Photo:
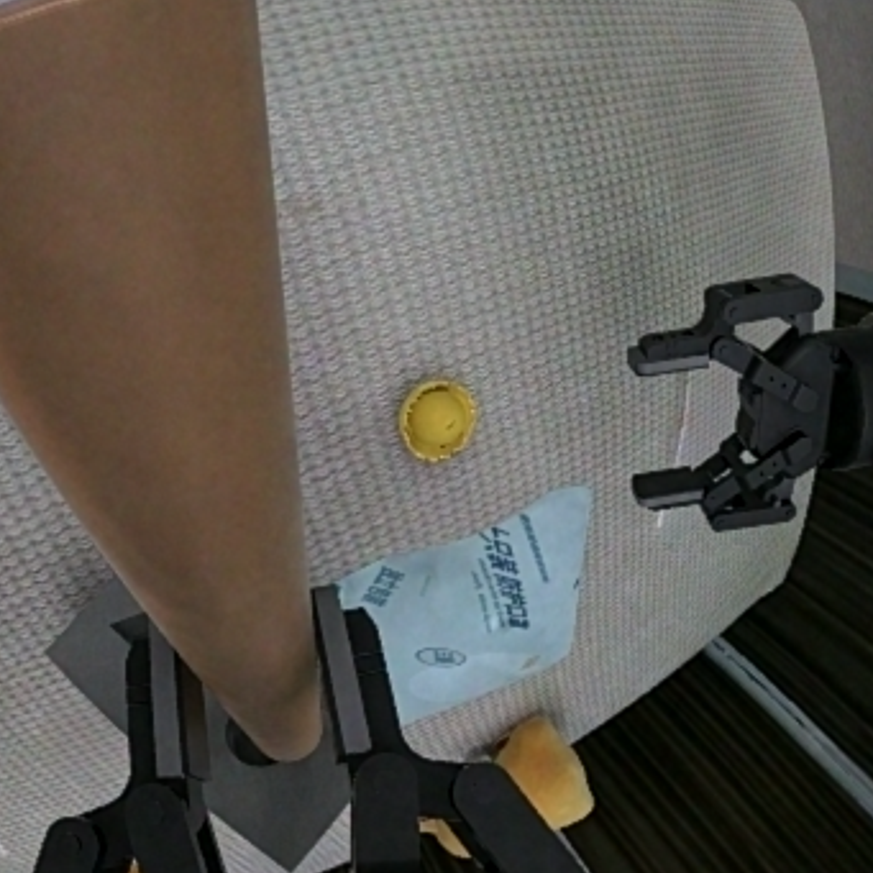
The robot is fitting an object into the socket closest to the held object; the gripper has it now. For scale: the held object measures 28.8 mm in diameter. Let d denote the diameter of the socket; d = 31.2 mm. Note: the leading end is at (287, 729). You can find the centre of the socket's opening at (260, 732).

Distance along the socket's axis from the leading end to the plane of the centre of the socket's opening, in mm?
Hard to tell when looking along the axis: probably 0 to 24 mm. A side view would help.

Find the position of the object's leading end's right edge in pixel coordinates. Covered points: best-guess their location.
(321, 728)

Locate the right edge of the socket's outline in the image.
(295, 732)

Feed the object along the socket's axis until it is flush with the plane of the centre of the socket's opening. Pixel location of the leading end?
(289, 733)

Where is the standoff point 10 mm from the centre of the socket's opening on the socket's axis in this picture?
(257, 729)

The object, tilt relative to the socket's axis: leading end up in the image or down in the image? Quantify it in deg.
0 degrees

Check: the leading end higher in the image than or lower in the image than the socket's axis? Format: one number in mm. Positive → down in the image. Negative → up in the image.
0.2

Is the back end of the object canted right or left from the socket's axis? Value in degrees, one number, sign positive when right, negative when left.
0
